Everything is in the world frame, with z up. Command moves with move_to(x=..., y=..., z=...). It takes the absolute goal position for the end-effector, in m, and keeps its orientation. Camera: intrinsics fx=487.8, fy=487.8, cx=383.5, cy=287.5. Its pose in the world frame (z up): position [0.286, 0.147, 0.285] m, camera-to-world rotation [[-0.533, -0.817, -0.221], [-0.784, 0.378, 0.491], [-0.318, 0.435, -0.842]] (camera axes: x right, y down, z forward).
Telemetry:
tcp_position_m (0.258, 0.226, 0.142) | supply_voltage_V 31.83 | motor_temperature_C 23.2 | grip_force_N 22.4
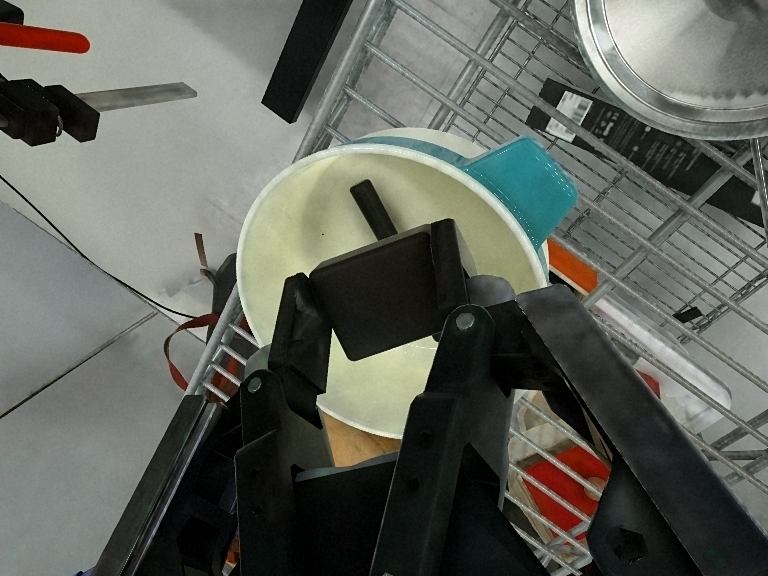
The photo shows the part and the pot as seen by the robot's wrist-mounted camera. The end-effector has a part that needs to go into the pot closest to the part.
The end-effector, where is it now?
(0.258, 0.226, 0.142)
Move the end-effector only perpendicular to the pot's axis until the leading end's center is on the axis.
move_to(x=0.250, y=0.242, z=0.142)
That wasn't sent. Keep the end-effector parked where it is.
move_to(x=0.258, y=0.226, z=0.142)
